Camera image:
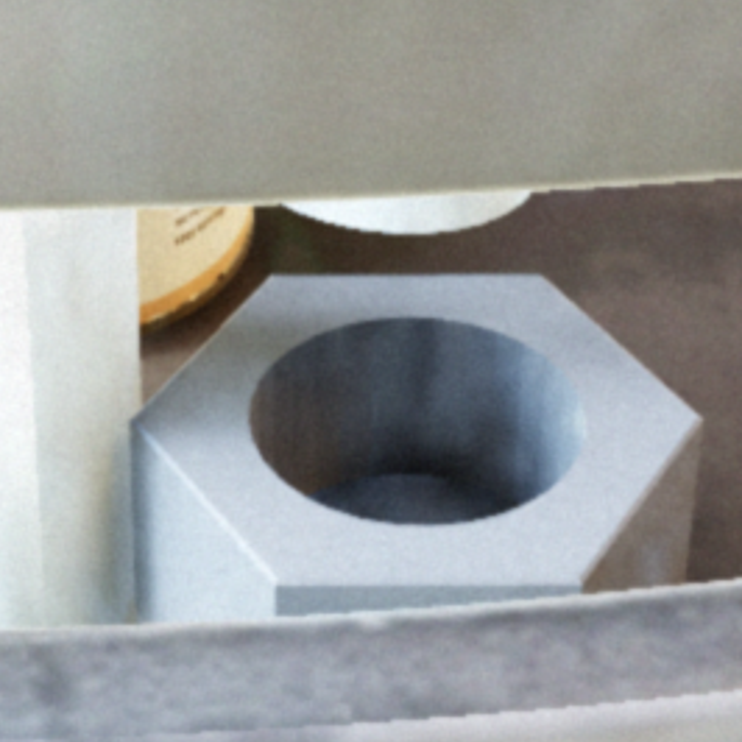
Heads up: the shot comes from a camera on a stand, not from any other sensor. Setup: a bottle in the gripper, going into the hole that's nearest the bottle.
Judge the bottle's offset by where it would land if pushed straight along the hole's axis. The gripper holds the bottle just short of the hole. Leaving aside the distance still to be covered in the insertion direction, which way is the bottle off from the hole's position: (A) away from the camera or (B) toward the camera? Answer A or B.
A
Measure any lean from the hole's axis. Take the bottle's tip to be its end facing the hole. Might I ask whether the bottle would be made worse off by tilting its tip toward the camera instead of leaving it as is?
Yes
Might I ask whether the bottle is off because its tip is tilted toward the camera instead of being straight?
Yes
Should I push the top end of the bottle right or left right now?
Left
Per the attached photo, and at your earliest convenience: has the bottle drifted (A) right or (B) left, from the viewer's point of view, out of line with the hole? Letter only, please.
B
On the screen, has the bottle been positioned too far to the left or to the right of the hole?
It has been positioned too far to the left.
